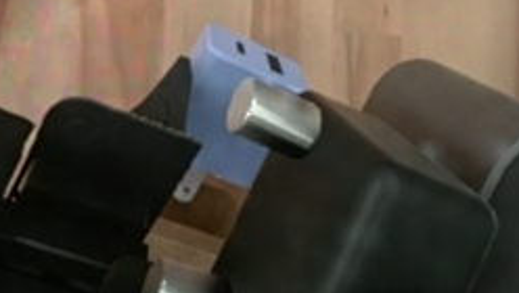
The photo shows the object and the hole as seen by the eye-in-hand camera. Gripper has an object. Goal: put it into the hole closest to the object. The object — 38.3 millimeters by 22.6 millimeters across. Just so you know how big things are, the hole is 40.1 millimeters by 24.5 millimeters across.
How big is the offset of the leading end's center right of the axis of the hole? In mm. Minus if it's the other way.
-5.6
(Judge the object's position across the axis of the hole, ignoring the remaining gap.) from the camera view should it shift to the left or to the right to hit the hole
to the right
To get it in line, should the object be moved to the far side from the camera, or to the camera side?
To the far side from the camera, 2.8 mm.
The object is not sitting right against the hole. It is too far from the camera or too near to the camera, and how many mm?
Too near to the camera, by 2.8 mm.
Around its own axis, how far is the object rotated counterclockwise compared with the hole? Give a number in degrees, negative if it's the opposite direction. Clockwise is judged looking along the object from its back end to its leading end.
-2
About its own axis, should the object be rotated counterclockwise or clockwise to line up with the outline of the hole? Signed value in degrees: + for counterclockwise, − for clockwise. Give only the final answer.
2
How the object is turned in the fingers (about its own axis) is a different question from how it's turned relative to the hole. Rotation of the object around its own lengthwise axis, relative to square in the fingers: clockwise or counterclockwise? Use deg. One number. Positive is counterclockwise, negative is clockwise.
-1
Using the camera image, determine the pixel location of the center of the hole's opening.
(189, 201)
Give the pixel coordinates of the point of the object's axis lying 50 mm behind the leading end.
(249, 72)
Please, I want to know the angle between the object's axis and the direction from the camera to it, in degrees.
54°
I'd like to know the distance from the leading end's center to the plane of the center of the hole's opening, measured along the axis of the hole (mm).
5.0 mm
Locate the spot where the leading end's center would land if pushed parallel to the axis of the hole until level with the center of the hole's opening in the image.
(174, 196)
